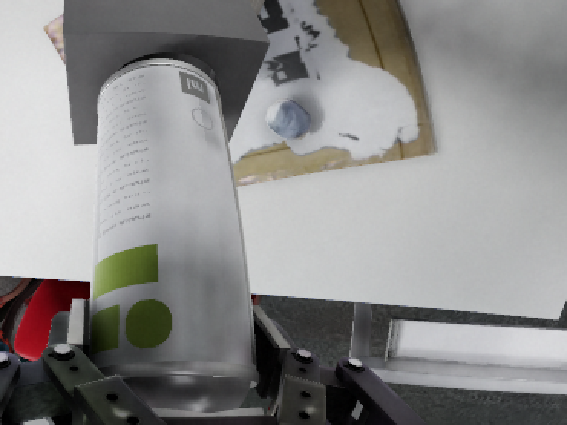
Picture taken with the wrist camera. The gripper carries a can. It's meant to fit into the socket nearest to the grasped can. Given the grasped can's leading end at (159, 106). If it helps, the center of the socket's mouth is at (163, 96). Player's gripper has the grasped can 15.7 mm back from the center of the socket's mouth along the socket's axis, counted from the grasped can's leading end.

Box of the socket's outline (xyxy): [104, 52, 220, 132]
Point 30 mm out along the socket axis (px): (170, 135)
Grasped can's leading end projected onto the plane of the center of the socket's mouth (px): (155, 87)
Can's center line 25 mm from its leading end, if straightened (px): (164, 142)
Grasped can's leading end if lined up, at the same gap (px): (166, 115)

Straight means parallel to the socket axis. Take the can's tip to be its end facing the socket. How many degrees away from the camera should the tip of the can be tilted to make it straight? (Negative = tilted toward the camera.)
-4°

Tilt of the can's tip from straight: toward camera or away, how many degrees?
Away, 4°

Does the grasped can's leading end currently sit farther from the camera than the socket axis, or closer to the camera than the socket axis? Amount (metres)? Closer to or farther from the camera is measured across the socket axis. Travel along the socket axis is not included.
0.0081 m closer

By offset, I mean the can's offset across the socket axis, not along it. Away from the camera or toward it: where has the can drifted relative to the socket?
Toward it

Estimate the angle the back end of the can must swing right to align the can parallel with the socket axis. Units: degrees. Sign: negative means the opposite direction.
3

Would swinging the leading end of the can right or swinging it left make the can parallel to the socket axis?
Left
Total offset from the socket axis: 0.0087 m
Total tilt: 5 deg
